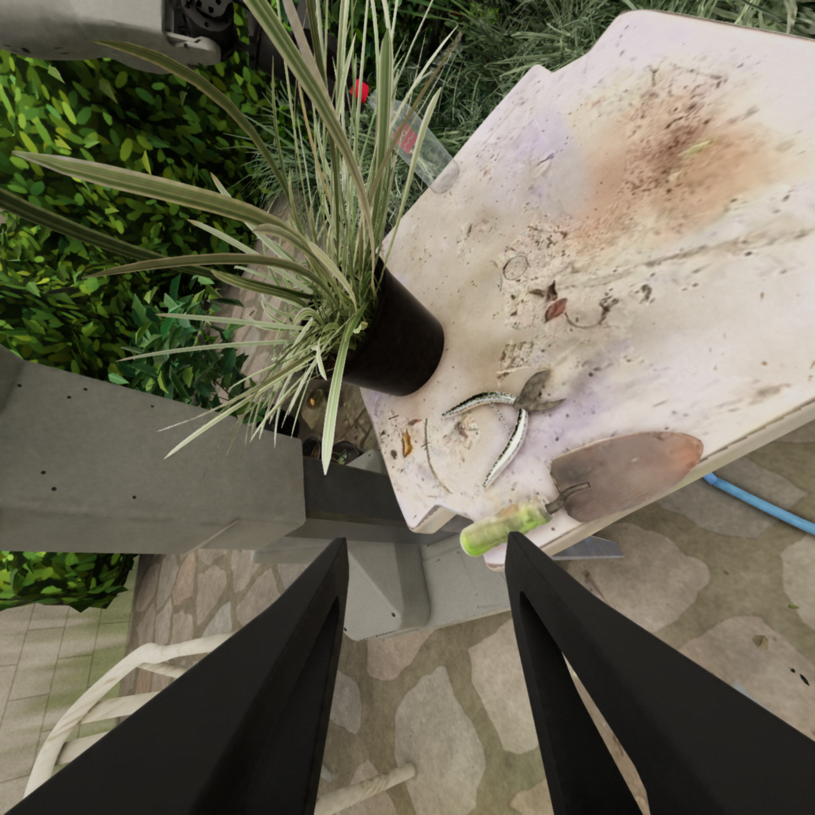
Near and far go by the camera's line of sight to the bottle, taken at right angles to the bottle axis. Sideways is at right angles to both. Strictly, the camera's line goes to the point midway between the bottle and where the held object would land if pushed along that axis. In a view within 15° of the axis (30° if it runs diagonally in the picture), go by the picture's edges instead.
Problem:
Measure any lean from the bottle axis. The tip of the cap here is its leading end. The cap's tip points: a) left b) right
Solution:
b

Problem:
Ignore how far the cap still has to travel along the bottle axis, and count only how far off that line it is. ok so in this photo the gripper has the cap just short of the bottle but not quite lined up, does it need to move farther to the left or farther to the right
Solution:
farther to the right

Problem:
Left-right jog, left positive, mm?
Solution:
-11.7 mm

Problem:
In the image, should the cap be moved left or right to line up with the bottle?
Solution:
Right
